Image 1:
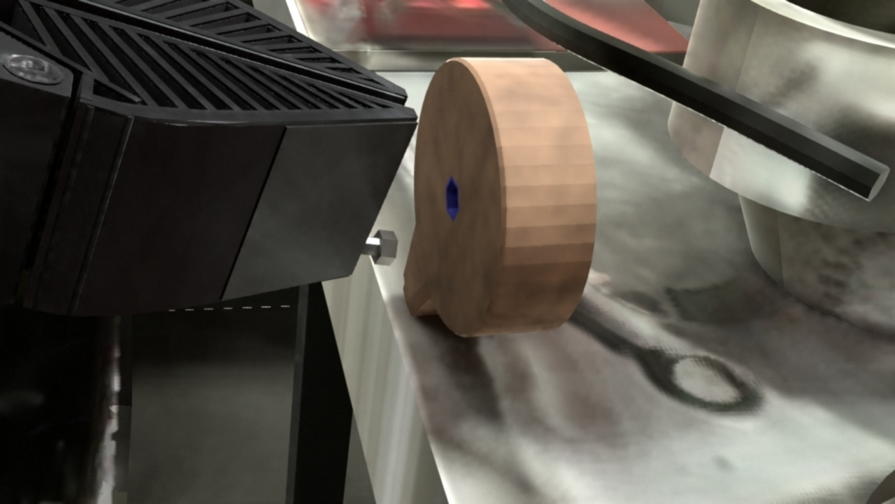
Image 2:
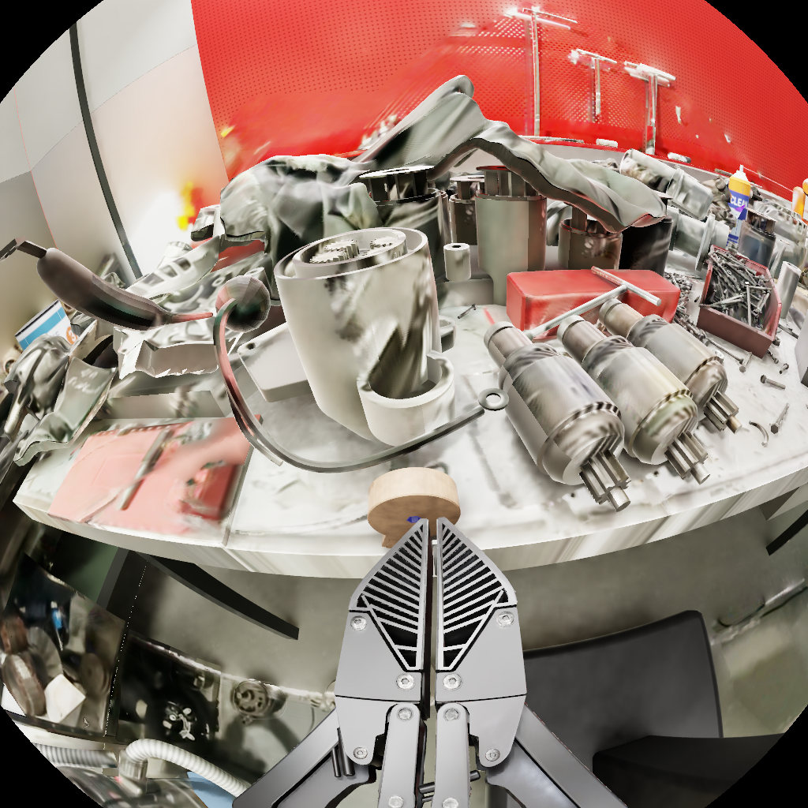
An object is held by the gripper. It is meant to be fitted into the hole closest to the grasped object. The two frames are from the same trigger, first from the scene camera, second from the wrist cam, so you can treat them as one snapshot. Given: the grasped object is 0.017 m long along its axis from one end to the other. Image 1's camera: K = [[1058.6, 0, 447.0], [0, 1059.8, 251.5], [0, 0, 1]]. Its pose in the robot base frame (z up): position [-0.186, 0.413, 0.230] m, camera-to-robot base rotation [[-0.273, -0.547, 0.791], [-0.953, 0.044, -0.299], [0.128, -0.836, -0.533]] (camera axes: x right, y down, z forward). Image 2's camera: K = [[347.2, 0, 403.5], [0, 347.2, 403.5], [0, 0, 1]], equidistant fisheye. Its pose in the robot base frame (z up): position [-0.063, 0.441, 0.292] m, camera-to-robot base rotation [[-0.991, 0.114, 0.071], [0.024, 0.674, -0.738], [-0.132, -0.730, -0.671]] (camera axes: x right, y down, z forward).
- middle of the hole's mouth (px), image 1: (452, 198)
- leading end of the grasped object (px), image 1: (391, 248)
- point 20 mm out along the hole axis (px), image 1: (326, 203)
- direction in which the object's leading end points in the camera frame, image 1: [0.91, 0.11, 0.40]
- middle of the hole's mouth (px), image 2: (414, 519)
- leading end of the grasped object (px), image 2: (435, 542)
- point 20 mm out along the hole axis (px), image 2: (416, 558)
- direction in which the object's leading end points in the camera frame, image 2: [-0.01, -0.52, 0.85]
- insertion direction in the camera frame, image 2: [-0.04, -0.67, 0.74]
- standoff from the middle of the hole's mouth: 11.7 mm
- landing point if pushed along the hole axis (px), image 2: (433, 520)
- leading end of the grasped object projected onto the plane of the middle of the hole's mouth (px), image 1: (466, 244)
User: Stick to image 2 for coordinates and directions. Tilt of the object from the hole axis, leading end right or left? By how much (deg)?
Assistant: 1 degree right
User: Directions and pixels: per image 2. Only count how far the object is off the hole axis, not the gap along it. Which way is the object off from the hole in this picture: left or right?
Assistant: right
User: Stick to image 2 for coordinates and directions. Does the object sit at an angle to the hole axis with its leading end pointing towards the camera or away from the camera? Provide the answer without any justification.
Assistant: away
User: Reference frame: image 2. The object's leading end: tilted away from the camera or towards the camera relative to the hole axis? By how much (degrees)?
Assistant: 11 degrees away
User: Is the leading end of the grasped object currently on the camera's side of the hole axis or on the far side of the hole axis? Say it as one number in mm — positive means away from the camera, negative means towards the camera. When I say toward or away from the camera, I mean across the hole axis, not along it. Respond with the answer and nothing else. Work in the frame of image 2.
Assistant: 2.6
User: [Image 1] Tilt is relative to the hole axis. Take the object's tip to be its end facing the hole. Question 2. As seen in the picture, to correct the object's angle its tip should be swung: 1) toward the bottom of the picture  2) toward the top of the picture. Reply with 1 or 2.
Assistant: 2
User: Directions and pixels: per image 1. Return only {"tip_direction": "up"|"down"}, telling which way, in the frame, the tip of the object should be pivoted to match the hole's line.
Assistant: {"tip_direction": "up"}
